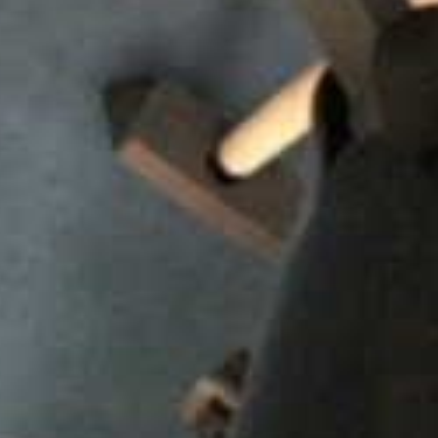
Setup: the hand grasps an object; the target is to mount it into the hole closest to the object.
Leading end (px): (233, 158)
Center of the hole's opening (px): (224, 165)
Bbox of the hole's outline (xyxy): [205, 144, 243, 185]
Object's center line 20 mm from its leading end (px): (262, 138)
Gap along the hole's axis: 0.9 mm
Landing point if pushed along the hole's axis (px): (232, 159)
